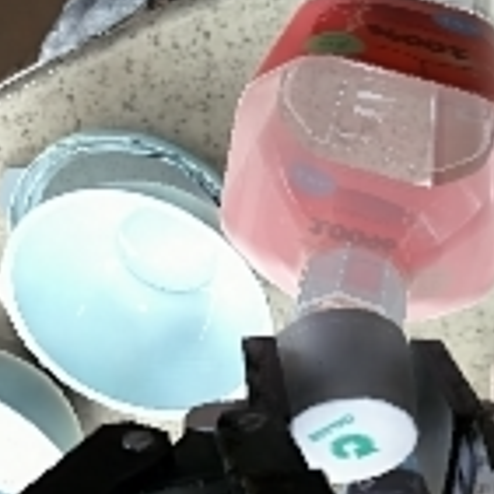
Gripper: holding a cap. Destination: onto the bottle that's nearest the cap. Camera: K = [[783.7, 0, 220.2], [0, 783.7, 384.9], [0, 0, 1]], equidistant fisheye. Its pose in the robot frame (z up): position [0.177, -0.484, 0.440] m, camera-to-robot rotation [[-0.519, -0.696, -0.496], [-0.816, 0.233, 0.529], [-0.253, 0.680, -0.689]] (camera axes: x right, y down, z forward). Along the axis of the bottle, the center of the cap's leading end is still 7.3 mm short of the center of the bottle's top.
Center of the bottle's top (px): (341, 339)
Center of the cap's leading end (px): (337, 359)
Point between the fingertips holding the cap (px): (339, 374)
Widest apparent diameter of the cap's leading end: 146 px
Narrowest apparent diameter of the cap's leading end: 98 px
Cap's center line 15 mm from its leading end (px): (344, 412)
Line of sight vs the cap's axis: 48 deg
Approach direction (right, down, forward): [0.25, -0.68, 0.69]
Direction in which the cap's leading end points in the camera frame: [0.00, -0.75, 0.66]
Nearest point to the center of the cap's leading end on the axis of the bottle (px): (337, 360)
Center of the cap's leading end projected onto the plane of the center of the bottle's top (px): (342, 339)
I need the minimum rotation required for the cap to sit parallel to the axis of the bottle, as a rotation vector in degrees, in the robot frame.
[-10, 12, 0]
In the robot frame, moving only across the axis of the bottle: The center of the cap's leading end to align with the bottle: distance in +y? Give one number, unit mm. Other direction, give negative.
0.1
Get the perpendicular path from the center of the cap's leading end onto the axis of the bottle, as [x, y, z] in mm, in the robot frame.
[-0.1, 0.1, 0.0]
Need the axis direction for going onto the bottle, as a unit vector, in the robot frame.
[0.00, 0.00, -1.00]
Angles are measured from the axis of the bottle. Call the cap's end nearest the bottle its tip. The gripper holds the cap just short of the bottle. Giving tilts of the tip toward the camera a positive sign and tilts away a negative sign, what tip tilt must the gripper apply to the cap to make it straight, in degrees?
-4°
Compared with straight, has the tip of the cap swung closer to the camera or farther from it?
closer
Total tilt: 15 deg
